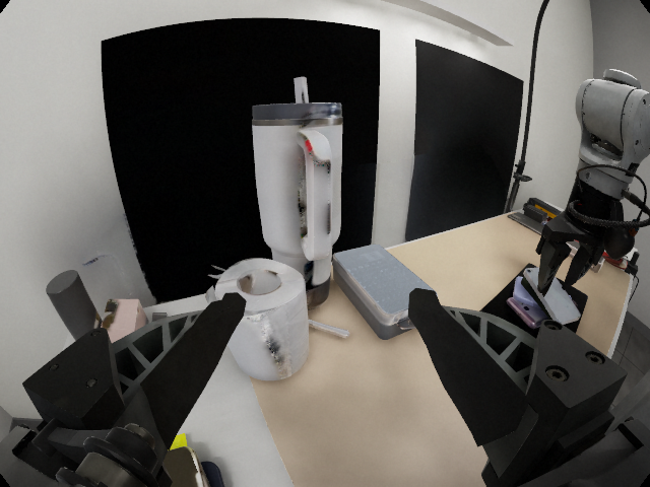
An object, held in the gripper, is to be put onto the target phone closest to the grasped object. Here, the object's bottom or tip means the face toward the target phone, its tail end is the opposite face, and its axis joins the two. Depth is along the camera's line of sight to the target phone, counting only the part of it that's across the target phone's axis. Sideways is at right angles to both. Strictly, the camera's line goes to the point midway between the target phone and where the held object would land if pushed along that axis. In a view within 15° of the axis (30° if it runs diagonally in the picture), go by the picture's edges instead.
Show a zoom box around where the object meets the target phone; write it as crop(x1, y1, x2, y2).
crop(510, 250, 620, 360)
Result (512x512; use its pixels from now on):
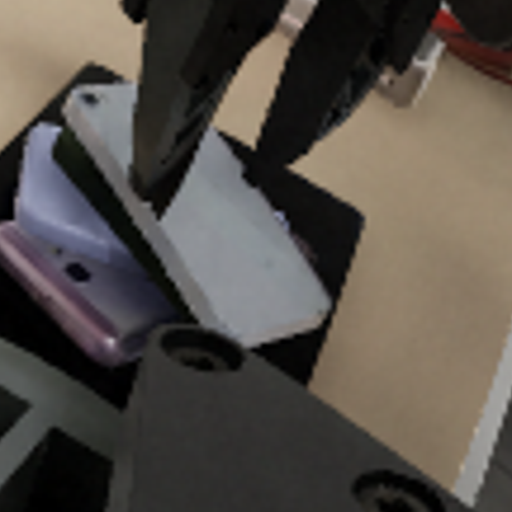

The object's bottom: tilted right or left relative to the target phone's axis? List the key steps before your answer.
Bottom at (193, 211)
10 mm back along its center line: (206, 189)
If it were straight, that would be at (205, 186)
The difference has a component of 2.7 px right
At about 2.81 px/mm, that's 2.7 / 2.81 = 1.0 mm
Its tail end leans asin(1.0 / 10) = 6° that way, so its bottom points left
Answer: left

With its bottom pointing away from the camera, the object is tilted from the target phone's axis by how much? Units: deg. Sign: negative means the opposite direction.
5

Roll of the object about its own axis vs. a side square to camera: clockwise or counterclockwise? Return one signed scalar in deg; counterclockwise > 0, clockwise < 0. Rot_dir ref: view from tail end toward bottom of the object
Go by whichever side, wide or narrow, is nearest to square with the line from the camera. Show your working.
Across its bottom, its midline runs from (113, 99) to (276, 340)
Square to the camera, that would run from (66, 119) to (317, 306)
So it's rolled about 31° clockwise
Answer: -31
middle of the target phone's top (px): (185, 201)
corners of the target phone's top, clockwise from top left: (50, 126), (169, 116), (319, 278), (201, 305)
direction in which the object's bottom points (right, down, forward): [0.01, 0.81, 0.59]
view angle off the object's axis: 58°
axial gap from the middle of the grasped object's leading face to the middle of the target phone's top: 7.2 mm
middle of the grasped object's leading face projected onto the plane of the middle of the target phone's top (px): (184, 228)
